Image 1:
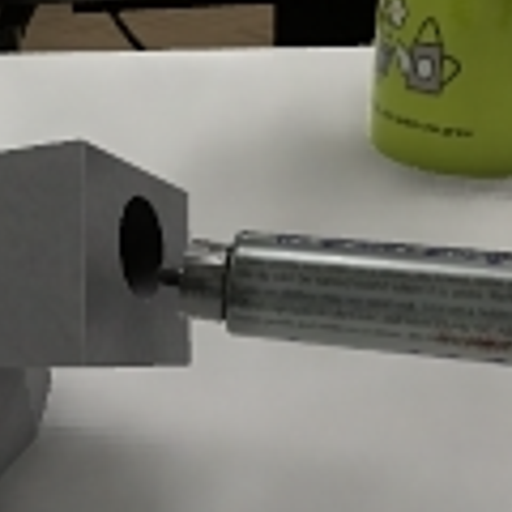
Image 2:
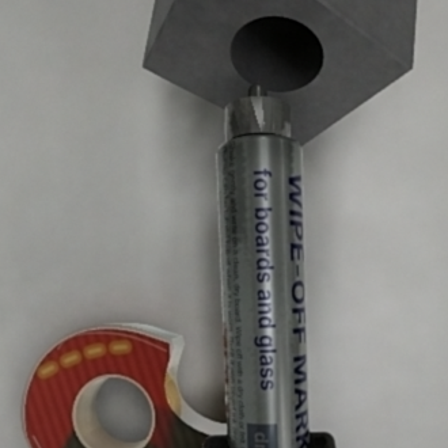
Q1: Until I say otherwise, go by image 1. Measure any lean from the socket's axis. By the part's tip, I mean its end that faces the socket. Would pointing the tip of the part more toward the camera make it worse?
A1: Yes
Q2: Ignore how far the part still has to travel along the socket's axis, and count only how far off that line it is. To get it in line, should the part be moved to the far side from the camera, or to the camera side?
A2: To the far side from the camera, 1.7 mm.
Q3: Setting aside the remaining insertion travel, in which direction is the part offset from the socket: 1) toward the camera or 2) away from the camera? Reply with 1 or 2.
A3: 1
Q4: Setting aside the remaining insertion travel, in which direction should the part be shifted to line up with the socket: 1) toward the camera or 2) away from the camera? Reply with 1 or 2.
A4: 2
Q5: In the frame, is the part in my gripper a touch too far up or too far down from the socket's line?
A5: down
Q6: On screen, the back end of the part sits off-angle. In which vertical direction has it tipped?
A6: Down
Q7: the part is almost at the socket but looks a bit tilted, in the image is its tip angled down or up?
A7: its tip is angled up.
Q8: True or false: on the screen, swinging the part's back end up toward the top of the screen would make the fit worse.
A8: False
